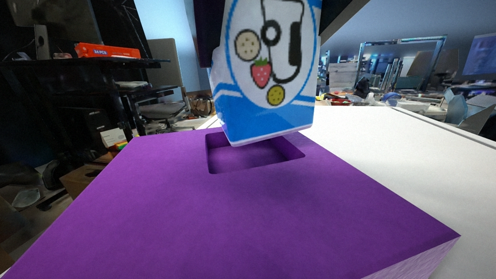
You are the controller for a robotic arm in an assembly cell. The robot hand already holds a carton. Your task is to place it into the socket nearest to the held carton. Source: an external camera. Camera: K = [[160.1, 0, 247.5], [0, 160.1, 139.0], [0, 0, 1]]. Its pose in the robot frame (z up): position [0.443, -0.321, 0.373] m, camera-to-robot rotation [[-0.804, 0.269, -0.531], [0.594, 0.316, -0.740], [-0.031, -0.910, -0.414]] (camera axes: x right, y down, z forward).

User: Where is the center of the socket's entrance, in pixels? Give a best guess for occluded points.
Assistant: (247, 143)
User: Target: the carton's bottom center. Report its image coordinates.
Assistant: (258, 123)
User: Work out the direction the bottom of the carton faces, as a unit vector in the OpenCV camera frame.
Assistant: [0.11, 0.88, 0.47]
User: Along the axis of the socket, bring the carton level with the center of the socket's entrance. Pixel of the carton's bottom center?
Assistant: (258, 138)
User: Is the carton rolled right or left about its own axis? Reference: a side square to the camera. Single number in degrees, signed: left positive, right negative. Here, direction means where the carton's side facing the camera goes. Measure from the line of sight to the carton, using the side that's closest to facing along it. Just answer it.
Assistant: -20
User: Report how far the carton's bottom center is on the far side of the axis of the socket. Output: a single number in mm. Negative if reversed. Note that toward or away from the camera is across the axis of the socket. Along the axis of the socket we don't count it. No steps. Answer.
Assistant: 6
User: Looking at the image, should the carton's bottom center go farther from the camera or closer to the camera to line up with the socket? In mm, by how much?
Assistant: closer, 6 mm
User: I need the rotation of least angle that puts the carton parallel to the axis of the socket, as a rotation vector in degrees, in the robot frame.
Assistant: [0, -6, 0]
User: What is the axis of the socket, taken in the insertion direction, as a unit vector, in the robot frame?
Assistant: [0.00, 0.00, -1.00]
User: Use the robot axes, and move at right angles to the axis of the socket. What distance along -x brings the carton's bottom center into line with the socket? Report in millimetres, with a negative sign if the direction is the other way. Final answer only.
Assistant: -8
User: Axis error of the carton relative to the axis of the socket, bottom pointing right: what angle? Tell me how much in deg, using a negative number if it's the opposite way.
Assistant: 4
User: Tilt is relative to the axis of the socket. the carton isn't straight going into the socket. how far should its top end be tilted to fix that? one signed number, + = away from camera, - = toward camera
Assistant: +4°
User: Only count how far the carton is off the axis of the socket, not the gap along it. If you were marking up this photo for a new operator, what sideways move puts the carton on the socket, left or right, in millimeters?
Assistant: Left, 6 mm
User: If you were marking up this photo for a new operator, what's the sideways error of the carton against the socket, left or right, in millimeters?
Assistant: Right, 6 mm
